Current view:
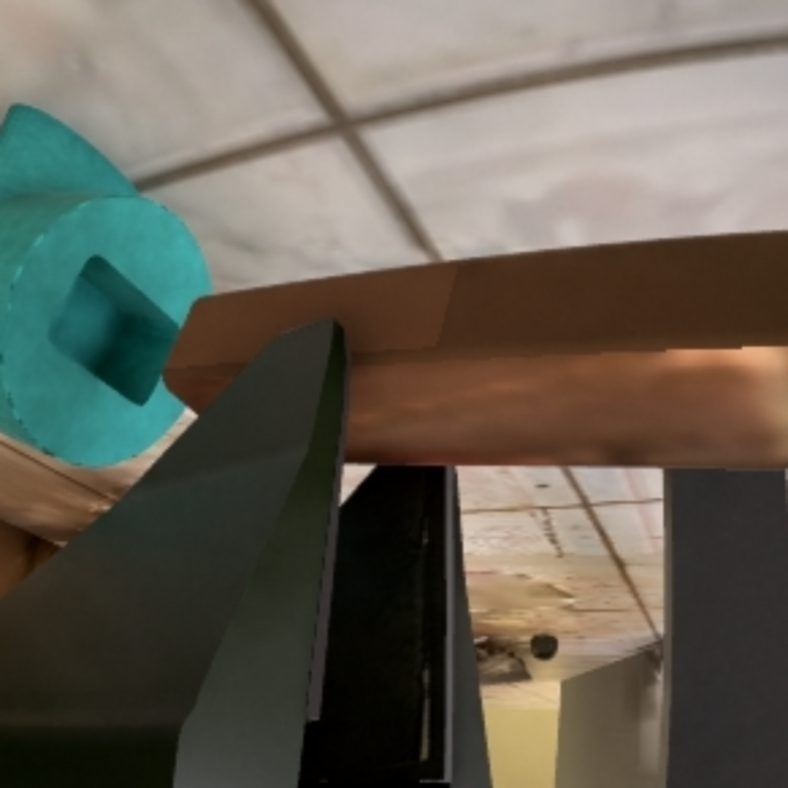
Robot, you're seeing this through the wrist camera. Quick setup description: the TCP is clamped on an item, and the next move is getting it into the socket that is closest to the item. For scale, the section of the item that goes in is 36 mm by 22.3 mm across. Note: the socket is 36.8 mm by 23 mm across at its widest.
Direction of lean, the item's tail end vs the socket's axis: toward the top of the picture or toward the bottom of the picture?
Up

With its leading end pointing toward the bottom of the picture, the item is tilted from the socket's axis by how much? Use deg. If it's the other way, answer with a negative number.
13

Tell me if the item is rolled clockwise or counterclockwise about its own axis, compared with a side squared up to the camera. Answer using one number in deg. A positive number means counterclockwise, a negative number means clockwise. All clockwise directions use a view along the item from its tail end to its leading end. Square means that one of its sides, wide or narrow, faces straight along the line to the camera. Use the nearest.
-34

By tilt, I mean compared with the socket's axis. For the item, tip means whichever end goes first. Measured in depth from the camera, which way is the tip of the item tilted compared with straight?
Away from the camera

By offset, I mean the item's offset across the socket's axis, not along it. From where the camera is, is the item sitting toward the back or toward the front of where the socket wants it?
back

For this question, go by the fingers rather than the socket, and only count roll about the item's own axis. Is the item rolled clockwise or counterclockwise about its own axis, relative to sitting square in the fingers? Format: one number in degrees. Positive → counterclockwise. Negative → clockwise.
-1
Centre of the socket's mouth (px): (118, 333)
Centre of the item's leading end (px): (230, 383)
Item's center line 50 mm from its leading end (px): (442, 372)
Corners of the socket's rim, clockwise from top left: (93, 248), (185, 330), (143, 410), (42, 337)
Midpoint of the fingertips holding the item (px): (339, 404)
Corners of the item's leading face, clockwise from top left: (197, 290), (291, 383), (262, 468), (157, 382)
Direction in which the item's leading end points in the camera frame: [-0.83, -0.01, 0.56]
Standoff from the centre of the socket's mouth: 0.0330 m
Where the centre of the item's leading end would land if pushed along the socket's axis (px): (130, 356)
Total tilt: 13 deg
